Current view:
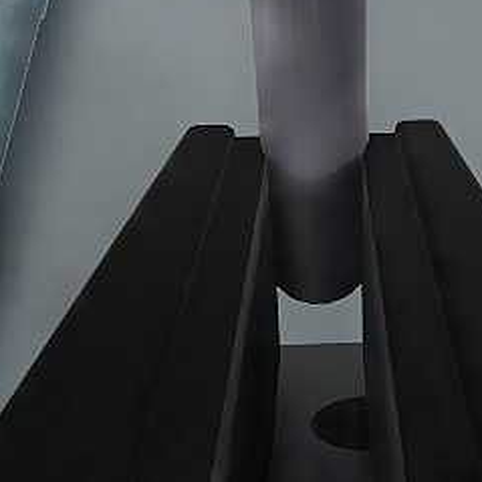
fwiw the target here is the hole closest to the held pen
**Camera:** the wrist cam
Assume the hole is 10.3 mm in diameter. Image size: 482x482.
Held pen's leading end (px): (320, 277)
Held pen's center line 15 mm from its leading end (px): (314, 137)
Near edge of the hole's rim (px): (373, 451)
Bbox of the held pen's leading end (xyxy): [272, 247, 367, 310]
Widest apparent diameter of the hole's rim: 123 px
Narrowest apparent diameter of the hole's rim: 55 px
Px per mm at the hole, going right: 12.0
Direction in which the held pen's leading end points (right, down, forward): [0.01, 0.88, 0.48]
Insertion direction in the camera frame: [0.03, 1.00, 0.07]
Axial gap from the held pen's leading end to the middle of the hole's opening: 10 mm
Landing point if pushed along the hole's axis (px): (323, 387)
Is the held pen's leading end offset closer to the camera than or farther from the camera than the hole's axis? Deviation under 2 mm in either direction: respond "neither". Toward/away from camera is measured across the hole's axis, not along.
Farther
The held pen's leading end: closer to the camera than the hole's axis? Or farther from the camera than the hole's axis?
Farther
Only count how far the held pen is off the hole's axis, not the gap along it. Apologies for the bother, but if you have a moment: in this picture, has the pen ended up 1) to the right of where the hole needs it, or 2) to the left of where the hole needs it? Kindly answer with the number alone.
2
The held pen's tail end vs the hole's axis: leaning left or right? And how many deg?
0°
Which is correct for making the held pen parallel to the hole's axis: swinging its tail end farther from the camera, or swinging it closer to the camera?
Farther
